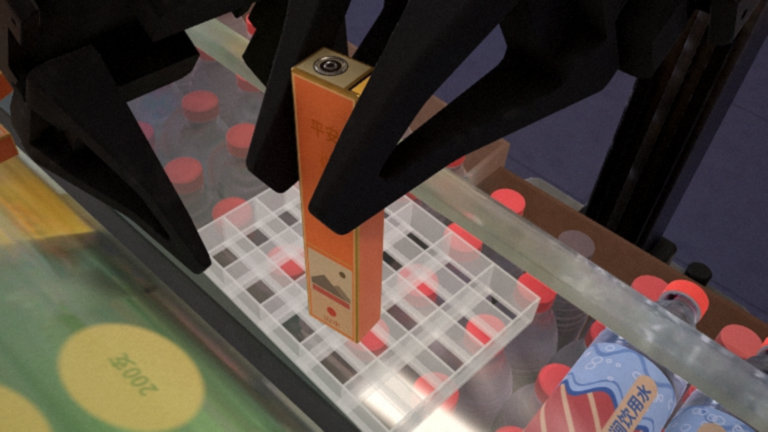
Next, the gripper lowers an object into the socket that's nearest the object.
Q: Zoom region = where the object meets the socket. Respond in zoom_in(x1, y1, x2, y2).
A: zoom_in(220, 172, 480, 432)
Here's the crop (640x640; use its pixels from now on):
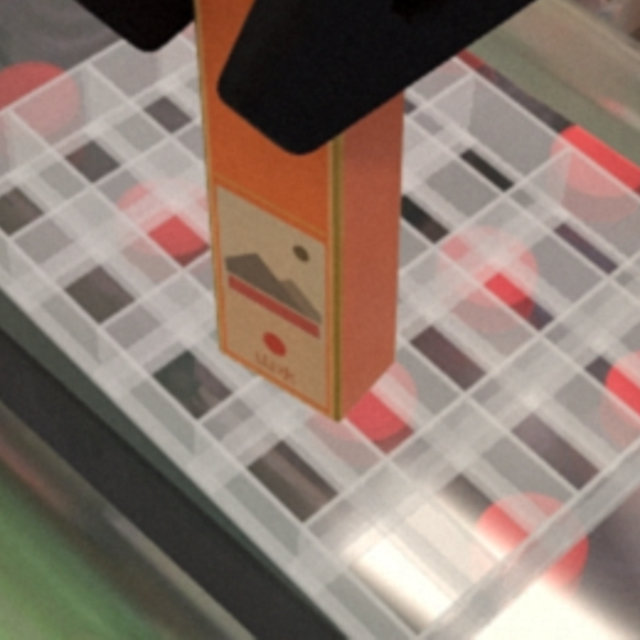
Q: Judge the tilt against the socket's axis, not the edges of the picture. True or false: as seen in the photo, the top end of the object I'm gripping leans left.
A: True
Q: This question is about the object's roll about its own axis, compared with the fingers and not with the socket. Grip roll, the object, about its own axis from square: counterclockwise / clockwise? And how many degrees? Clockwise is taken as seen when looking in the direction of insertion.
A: Counterclockwise, 7.8°
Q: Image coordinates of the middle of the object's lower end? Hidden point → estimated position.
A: (307, 357)
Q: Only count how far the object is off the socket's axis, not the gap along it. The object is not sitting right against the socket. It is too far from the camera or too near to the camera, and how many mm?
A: Too near to the camera, by 1.6 mm.
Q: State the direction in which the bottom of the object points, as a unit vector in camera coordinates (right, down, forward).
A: [-0.03, 0.72, 0.70]
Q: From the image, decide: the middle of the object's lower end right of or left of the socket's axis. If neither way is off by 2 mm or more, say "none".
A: none
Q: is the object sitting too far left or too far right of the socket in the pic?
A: too far right
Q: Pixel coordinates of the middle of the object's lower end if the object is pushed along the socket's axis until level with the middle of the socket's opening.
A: (302, 452)
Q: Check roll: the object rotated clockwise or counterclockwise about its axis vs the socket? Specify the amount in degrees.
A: Counterclockwise, 9.2°
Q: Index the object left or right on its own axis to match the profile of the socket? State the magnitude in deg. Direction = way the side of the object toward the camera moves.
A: Left, 9.2°
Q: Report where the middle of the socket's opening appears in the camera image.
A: (291, 440)
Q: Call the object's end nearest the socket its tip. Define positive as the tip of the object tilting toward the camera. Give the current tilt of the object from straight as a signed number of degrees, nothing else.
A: 2.8
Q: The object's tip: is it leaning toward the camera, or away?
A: toward
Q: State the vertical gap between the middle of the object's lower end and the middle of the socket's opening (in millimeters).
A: 20.1 mm
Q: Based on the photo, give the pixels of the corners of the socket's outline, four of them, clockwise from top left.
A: (203, 425), (280, 366), (381, 456), (304, 520)
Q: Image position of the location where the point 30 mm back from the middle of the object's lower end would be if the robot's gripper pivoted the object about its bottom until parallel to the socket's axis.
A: (315, 186)
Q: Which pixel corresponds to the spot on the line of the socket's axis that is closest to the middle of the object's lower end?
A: (295, 345)
